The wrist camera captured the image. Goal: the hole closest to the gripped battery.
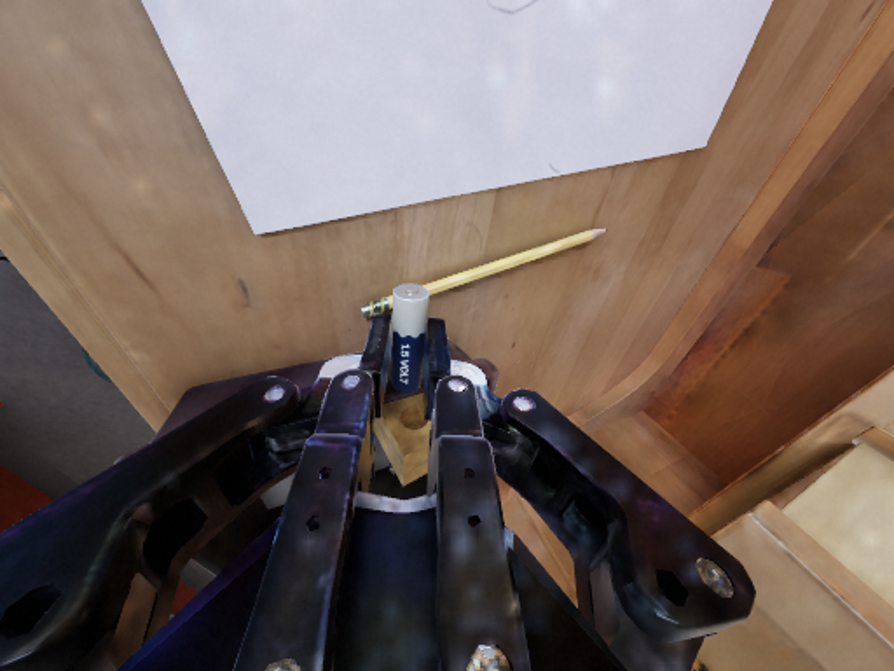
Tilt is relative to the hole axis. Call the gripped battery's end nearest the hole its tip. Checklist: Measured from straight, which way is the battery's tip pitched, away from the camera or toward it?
The tip is pitched 2° toward the camera.
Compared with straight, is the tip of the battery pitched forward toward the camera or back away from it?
The tip is pitched forward toward the camera.
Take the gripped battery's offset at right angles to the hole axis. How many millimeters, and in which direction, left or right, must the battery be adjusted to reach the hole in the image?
5.0 mm, right
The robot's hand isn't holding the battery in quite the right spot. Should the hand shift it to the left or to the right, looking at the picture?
It should shift it to the right.
